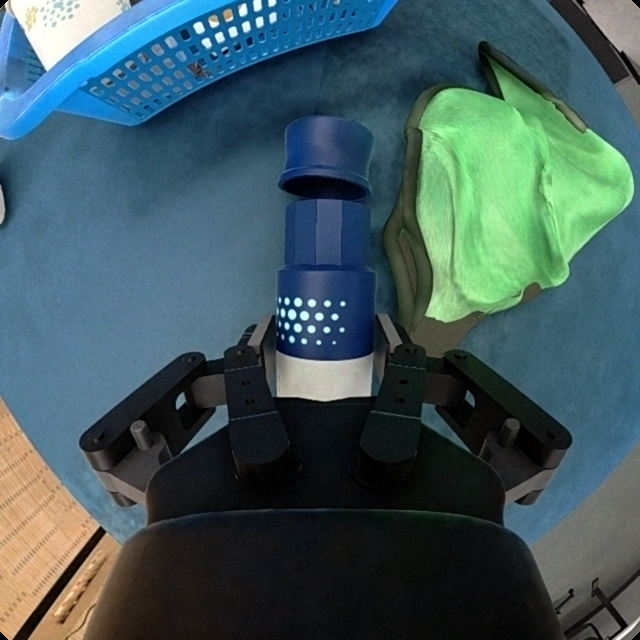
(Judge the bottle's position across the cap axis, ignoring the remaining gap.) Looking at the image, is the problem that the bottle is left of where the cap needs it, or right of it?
It's right of it.

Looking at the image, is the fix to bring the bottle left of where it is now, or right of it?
The fix is to bring it left.

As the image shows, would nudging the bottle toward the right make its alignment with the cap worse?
Yes

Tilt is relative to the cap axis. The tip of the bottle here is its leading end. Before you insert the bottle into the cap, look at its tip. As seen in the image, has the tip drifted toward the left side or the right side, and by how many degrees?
The left side, 4 degrees

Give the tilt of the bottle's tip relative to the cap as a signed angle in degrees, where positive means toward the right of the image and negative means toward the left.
-4°

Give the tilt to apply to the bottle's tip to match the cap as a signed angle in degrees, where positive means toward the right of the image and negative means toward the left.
+4°

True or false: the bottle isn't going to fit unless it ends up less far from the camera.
False

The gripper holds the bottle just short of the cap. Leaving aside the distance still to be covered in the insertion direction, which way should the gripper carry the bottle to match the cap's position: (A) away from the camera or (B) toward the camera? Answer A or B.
A

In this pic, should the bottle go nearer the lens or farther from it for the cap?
Farther
